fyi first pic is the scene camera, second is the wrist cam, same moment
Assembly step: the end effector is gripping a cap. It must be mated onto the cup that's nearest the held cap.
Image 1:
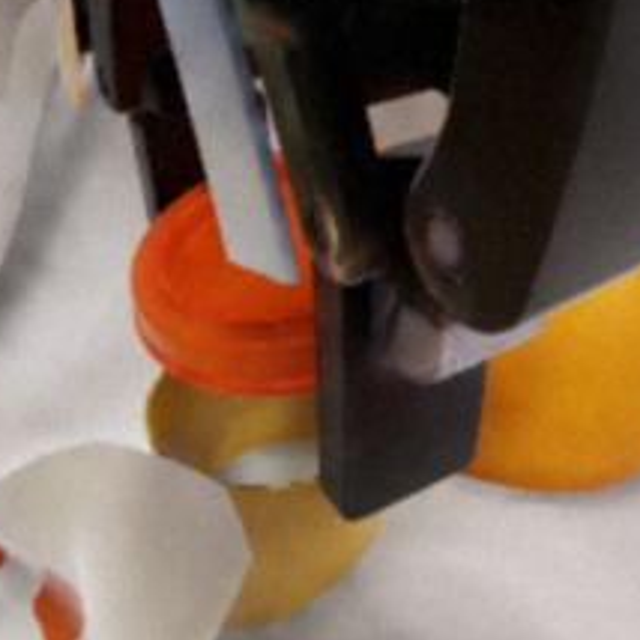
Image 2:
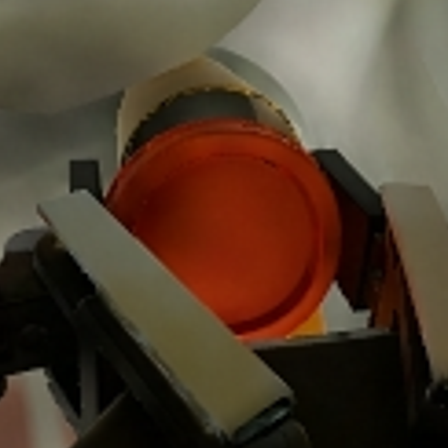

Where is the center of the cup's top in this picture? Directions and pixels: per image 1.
[276, 390]
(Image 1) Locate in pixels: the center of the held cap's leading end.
[302, 270]
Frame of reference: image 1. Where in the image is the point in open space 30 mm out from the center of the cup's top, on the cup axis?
[248, 226]
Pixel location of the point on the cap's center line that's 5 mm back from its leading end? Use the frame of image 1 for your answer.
[295, 243]
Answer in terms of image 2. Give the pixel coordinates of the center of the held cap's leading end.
[220, 238]
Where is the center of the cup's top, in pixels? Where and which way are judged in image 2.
[214, 176]
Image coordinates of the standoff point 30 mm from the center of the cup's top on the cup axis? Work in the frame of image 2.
[252, 228]
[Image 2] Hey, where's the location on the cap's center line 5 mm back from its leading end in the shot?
[225, 246]
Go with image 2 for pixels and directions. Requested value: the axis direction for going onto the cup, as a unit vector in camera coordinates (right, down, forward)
[-0.08, -0.27, 0.96]
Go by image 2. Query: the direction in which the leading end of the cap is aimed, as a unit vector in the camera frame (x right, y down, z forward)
[-0.04, -0.14, 0.99]
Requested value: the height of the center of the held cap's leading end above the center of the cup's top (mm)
22 mm
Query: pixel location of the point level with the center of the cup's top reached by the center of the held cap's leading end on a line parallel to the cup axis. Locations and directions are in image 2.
[196, 199]
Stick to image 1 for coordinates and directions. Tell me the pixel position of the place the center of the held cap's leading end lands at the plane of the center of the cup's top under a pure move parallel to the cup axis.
[318, 390]
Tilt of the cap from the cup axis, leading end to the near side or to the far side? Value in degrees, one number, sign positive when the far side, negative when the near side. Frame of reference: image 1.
5
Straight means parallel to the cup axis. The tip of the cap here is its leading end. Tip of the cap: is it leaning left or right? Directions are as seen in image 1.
Right.
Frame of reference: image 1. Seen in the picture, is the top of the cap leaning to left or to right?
left
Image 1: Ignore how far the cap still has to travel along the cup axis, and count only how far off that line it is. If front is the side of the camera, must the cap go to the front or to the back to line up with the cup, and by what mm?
To the back, 2 mm.
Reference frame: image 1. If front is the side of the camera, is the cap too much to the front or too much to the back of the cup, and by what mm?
Too much to the front, 2 mm.
